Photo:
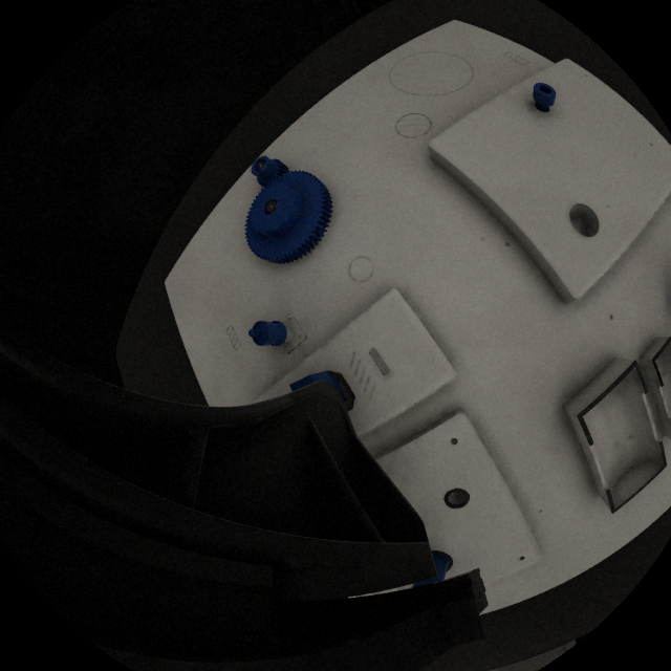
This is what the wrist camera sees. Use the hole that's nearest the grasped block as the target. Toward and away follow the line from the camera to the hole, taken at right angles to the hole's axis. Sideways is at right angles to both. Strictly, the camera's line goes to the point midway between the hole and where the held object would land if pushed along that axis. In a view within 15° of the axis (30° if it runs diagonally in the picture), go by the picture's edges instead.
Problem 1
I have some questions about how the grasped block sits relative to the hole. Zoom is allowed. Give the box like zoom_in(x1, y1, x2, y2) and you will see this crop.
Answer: zoom_in(270, 340, 380, 450)
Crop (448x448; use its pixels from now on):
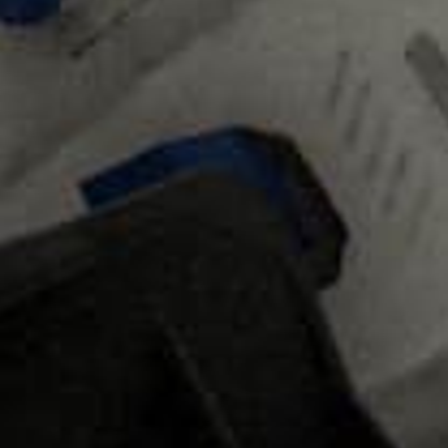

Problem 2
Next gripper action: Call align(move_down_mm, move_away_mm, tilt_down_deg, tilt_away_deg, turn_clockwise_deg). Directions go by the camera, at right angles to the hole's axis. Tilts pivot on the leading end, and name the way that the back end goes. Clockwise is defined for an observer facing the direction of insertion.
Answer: align(0.6, -0.1, -1, 1, 0)
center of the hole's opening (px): (274, 213)
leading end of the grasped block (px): (266, 211)
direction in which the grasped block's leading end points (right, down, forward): [0.42, 0.01, 0.91]
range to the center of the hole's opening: 13.9 cm
